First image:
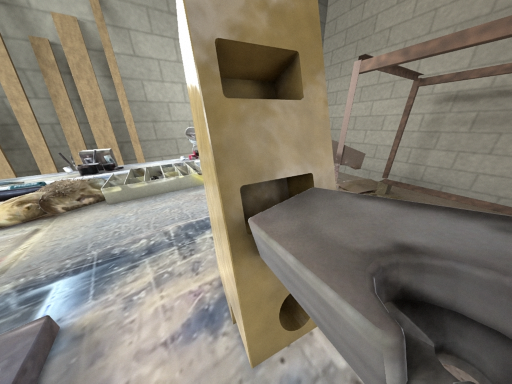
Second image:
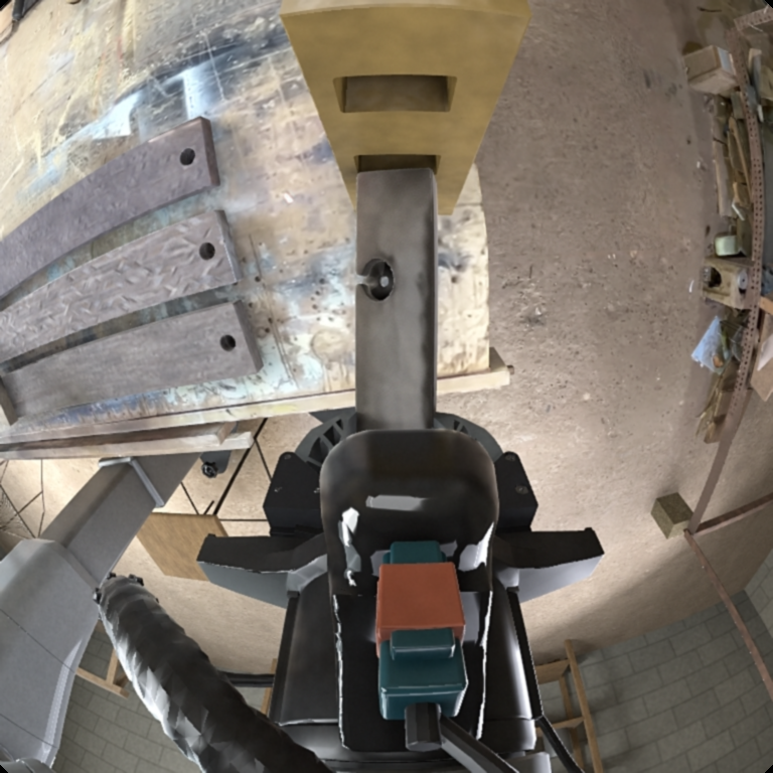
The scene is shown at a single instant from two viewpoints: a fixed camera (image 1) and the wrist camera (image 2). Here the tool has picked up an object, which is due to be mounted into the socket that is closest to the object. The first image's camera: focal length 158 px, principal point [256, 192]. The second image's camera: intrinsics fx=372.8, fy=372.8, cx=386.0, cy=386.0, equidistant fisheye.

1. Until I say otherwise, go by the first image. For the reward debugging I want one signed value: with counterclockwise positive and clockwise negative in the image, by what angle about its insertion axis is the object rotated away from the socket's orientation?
12°
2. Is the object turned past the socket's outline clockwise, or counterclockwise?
counterclockwise
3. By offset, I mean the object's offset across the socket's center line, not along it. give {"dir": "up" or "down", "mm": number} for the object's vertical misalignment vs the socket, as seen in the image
{"dir": "down", "mm": 8.8}
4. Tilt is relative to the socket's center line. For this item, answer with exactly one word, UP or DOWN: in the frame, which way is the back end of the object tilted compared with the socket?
DOWN
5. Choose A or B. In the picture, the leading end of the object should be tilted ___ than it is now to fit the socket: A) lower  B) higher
A
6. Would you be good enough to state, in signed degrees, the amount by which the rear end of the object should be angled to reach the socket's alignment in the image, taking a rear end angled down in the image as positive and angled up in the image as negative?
-3°
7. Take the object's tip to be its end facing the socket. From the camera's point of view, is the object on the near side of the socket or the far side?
The far side.
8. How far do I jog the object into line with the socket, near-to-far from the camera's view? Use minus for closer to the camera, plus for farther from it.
-4.2 mm
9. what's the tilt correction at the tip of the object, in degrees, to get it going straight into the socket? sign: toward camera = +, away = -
-2°
